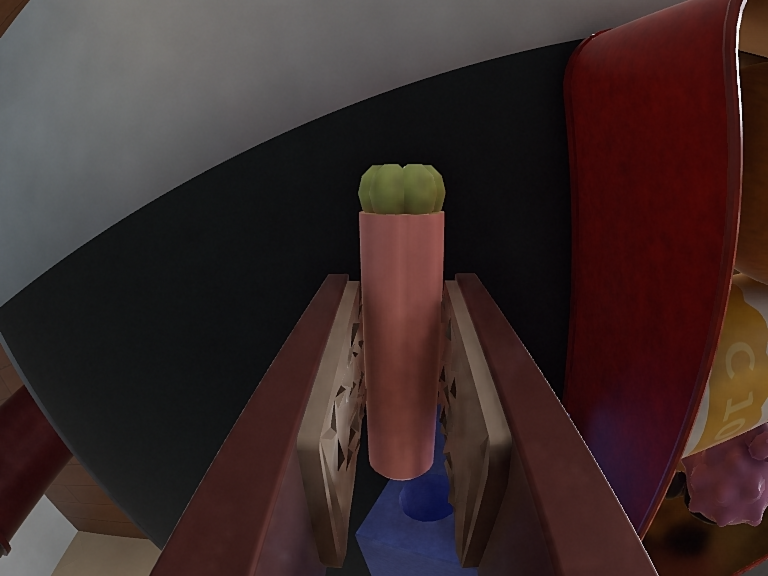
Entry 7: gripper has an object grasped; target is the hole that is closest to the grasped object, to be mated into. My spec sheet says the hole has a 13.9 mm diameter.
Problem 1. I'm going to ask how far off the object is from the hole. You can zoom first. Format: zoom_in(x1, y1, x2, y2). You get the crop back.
zoom_in(230, 206, 600, 576)
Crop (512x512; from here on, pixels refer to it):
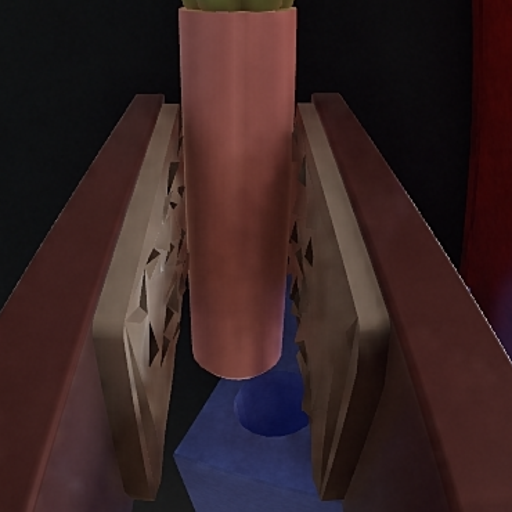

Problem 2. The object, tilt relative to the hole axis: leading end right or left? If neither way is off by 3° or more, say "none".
left

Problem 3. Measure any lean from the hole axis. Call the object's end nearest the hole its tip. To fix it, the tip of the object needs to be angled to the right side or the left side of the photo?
It needs to be angled to the right side.

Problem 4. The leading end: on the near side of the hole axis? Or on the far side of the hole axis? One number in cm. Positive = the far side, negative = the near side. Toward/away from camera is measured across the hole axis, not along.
-0.20

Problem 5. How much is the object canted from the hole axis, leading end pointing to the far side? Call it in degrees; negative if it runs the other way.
-6
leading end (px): [237, 356]
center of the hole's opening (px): [276, 402]
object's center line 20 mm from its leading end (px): [238, 235]
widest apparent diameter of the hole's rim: 87 px
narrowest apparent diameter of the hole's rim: 65 px
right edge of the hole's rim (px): [319, 394]
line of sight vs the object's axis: 50°
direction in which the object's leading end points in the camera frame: [0.01, 0.96, 0.26]
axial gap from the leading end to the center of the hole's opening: 1.48 cm
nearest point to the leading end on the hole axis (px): [268, 341]
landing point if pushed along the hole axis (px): [248, 416]
